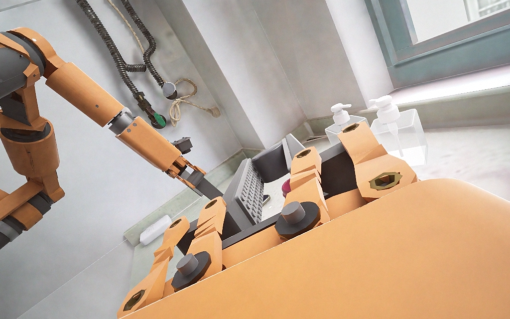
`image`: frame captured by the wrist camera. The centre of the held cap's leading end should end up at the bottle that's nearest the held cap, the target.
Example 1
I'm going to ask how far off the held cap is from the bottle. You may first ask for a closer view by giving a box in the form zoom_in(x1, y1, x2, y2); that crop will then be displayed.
zoom_in(210, 140, 310, 240)
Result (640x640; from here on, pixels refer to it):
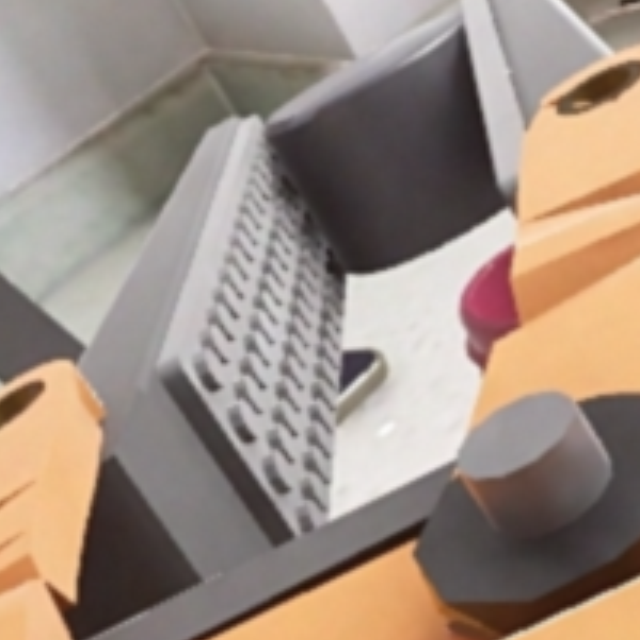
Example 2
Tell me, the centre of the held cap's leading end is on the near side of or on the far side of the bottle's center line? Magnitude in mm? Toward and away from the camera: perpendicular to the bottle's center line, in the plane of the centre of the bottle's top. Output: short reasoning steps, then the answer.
Leading end at (448, 213), bottle at (540, 271)
Gap along the axis ≈ 14.8 mm
Pushed straight on, it lands at (508, 320)
Its miss has a component of 28.2 px to the near side
Scale that way ≈ 4.01 px/mm
Offset = 28.2 / 4.01 = 7.0 mm
Final answer: Near side, 7.0 mm
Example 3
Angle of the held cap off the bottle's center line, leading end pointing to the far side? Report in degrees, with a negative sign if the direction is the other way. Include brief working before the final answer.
If it were straight, the held cap would be seen about 67° from end-on
It's seen about 78° from end-on
Its upper end leans 78 - 67 = 11° to the far side, so its leading end points to the near side
Final answer: -11
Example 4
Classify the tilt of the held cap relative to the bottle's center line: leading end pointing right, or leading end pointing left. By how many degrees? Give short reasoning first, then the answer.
Leading end at (448, 213)
10 mm back along its center line: (402, 135)
If it were straight, that would be at (405, 138)
The difference has a component of 1.0 px left
At about 9.32 px/mm, that's 1.0 / 9.32 = 0.1 mm
Its upper end leans asin(0.1 / 10) = 1° that way, so its leading end points right
Final answer: Right, 1°
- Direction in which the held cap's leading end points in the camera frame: [0.50, 0.86, 0.10]
